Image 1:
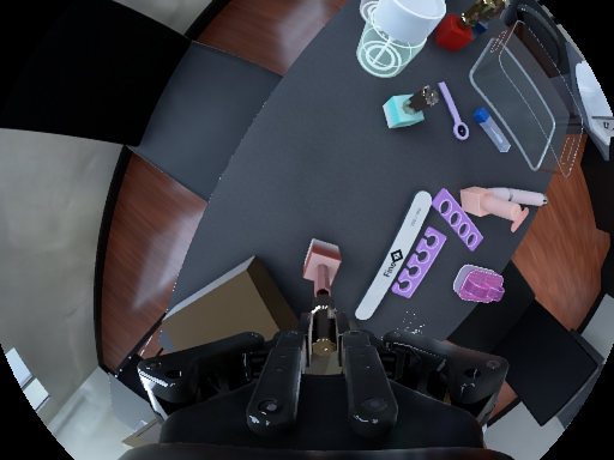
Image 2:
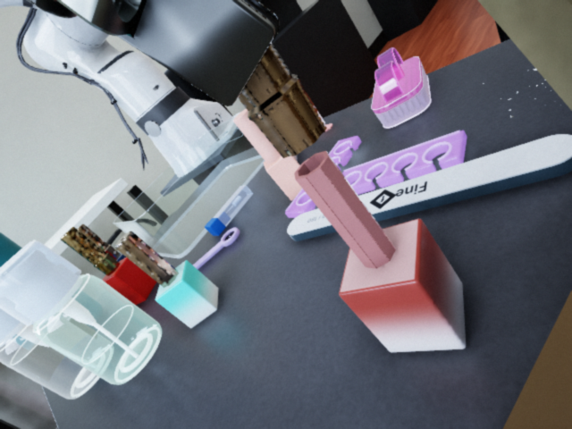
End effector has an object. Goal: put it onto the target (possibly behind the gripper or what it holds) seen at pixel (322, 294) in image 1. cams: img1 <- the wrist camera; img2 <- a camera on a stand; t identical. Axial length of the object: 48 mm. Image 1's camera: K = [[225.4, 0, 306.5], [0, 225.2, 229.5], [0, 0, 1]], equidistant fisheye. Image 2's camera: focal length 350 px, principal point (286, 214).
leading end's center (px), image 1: (323, 302)
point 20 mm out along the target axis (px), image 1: (322, 309)
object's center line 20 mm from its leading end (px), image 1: (323, 319)
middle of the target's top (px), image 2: (310, 164)
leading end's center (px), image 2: (303, 139)
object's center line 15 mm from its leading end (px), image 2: (274, 98)
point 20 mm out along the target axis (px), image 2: (272, 113)
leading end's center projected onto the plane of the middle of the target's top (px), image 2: (318, 159)
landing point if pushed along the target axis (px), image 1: (323, 297)
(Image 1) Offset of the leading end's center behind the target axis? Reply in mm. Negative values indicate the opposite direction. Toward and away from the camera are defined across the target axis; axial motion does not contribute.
3
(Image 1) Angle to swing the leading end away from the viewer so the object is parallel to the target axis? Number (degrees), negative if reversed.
1
